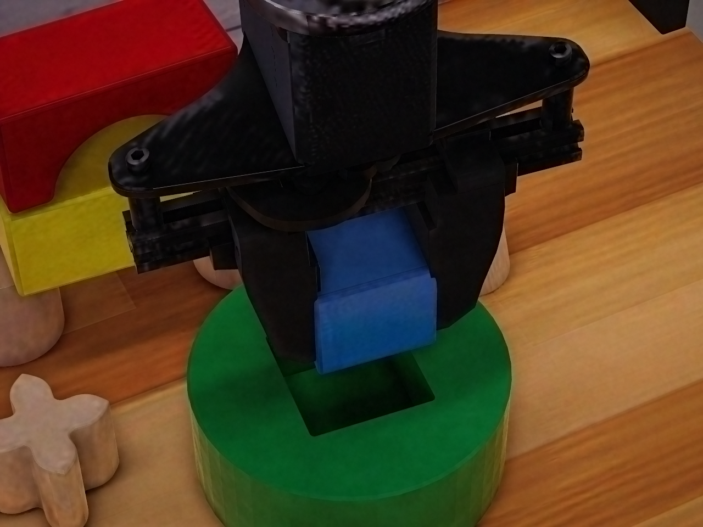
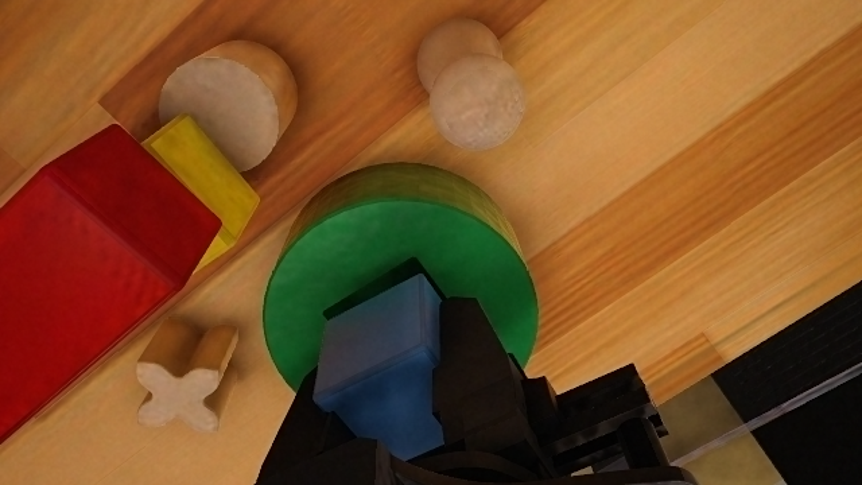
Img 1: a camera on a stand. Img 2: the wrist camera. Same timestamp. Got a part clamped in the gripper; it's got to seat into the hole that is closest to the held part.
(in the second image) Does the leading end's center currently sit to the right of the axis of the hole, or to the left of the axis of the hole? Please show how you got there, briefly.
Leading end at (404, 337), hole at (401, 327)
Gap along the axis ≈ 14.2 mm
Pushed straight in, it lands at (404, 309)
Its miss has a component of 2.7 px to the right
Scale that way ≈ 3.57 px/mm
Offset = 2.7 / 3.57 = 0.8 mm
Answer: right
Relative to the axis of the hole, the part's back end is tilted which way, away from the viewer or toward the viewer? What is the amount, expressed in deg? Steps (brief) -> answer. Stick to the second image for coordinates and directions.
If it were straight, the part would be seen about 33° from end-on
It's seen about 38° from end-on
Its back end leans 38 - 33 = 5° away from the viewer, so its leading end points toward the viewer
Answer: 5° away
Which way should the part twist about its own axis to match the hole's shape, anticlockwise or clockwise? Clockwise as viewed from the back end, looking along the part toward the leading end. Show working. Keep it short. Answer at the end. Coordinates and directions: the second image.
Across its leading end, its midline runs from (357, 360) to (452, 313)
Matched to the hole, that would run from (359, 362) to (451, 311)
So it's rolled about 3° clockwise
Answer: anticlockwise
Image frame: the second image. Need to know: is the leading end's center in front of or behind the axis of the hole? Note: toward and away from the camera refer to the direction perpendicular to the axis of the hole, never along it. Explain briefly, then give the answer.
The second image: leading end at (404, 337), hole at (401, 327)
The first image: leading end at (357, 310), hole at (349, 367)
Let g be the gap along the axis, d the offset away from the second image's camera, and s the offset to the right in the second image
s ≈ 0.8 mm
In the second image it looks 2.5 mm out along the axis: 0.53 g + 0.85 d = 2.5
In the first image it looks 13.4 mm out along the axis: 0.65 g - 0.74 d - 0.2 s = 13.4
Solving: g = 14.2 mm, d = -5.9 mm
Answer: in front
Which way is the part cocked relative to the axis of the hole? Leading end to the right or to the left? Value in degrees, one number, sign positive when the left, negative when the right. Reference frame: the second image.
0
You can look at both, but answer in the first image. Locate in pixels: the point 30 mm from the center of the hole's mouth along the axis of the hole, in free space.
(347, 281)
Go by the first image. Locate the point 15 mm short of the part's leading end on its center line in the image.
(356, 271)
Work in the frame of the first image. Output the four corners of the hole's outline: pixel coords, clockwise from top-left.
(264, 336), (384, 301), (436, 399), (311, 437)
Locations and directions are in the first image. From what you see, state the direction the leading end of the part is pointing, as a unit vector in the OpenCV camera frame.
[0.03, 0.62, 0.78]
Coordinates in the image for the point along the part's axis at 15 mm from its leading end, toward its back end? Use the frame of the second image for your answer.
(404, 376)
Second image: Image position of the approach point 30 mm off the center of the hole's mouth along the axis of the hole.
(400, 394)
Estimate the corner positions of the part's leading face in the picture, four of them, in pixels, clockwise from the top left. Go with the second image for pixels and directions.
(324, 320), (421, 270), (481, 354), (389, 397)
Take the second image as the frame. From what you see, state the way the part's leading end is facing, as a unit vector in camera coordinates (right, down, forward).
[-0.04, -0.50, 0.87]
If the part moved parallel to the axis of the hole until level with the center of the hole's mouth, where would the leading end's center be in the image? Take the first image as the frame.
(358, 349)
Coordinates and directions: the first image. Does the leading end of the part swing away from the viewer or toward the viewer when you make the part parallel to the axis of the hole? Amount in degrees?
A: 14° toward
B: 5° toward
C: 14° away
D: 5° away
B
